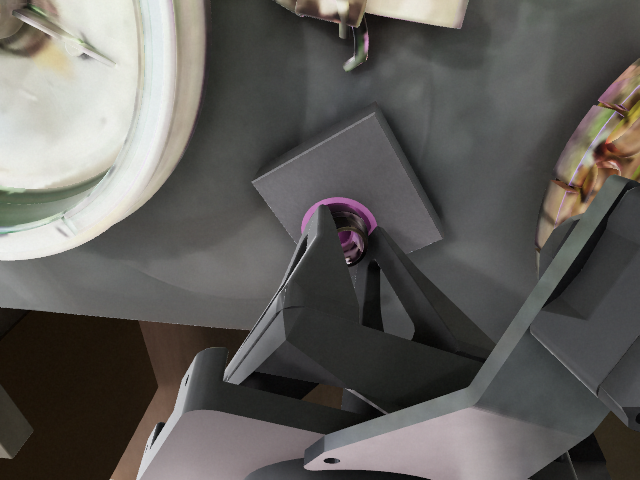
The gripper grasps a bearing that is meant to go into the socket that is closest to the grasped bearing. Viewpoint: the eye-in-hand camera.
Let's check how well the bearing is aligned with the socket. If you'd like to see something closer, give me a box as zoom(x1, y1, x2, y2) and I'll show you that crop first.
zoom(250, 140, 390, 280)
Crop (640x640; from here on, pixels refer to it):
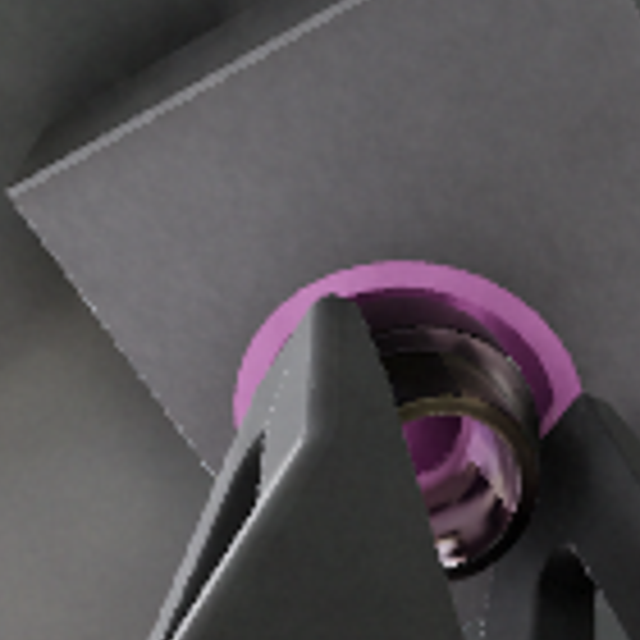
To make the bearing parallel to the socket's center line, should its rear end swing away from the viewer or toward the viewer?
away
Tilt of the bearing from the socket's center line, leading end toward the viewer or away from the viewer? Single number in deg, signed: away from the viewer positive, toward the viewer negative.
+12
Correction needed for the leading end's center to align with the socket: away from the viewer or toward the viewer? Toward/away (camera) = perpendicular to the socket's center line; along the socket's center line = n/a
away
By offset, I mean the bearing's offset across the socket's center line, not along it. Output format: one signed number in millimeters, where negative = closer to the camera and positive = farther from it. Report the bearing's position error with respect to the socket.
-3.9
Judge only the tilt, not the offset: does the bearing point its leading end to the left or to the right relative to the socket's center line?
left
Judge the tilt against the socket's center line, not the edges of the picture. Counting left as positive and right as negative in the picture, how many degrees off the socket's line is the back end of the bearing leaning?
-15°
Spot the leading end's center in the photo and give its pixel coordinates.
(395, 416)
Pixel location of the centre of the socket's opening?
(408, 419)
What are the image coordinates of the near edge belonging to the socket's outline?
(429, 289)
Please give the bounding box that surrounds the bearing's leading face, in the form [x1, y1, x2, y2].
[269, 294, 519, 532]
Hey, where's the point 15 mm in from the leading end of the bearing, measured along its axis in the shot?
(429, 474)
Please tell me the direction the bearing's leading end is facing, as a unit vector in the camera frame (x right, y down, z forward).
[-0.17, -0.37, 0.91]
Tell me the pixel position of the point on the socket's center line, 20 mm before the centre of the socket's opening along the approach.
(390, 530)
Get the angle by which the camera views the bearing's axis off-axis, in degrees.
24°
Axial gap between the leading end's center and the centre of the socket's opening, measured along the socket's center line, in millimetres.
6.2 mm
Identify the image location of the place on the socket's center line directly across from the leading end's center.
(403, 452)
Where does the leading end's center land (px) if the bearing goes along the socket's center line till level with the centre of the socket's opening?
(400, 384)
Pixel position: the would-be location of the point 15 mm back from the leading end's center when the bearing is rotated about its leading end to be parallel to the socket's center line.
(381, 500)
